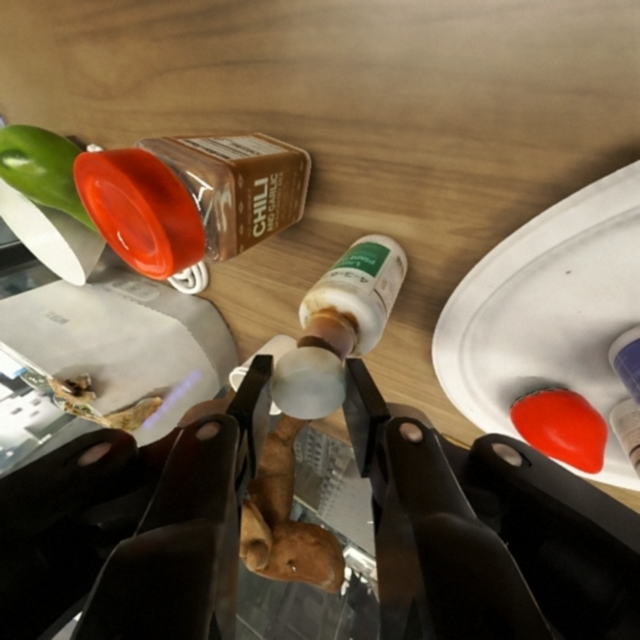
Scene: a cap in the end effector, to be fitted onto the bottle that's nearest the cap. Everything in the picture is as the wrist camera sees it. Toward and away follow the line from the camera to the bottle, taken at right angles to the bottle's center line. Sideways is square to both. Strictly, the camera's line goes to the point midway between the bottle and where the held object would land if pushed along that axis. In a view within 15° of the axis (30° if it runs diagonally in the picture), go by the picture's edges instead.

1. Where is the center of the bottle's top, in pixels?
(318, 354)
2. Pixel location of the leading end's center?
(309, 372)
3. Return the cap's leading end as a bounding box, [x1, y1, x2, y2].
[274, 345, 343, 395]
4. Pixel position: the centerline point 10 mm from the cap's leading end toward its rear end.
(309, 393)
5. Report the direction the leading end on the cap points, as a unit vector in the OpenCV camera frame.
[-0.04, -0.54, 0.84]
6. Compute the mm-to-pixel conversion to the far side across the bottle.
1.4
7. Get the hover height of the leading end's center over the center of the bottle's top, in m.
0.011 m
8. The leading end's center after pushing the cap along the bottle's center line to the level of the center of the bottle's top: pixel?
(321, 353)
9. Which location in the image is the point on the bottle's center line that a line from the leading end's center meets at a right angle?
(305, 373)
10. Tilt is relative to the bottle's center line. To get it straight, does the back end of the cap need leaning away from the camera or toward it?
Away from the camera
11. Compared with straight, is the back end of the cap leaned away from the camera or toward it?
Toward the camera
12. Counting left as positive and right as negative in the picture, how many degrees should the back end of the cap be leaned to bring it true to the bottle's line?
23°
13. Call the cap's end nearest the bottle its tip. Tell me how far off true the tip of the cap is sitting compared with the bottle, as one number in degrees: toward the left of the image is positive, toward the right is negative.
23°
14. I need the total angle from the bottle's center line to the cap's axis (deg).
29°
